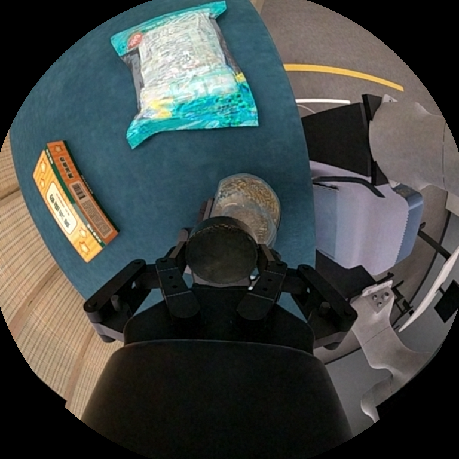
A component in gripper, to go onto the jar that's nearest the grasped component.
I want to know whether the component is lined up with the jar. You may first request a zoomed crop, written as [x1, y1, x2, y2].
[160, 180, 320, 340]
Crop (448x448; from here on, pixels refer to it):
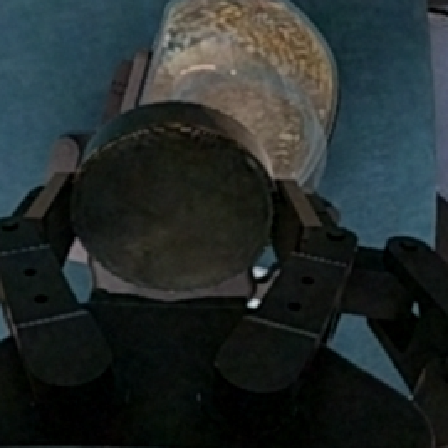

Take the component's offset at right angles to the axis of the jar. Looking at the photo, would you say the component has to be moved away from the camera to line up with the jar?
No

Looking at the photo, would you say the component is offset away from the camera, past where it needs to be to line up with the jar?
Yes

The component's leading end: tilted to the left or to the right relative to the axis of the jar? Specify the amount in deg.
0.8 deg right

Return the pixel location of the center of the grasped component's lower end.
[175, 189]

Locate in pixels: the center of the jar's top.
[239, 163]

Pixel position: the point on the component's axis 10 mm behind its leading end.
[174, 207]

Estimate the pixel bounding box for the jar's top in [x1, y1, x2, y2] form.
[150, 79, 326, 232]

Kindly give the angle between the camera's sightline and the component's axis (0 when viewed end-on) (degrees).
34.4

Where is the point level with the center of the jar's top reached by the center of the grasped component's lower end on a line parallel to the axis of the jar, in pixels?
[175, 181]
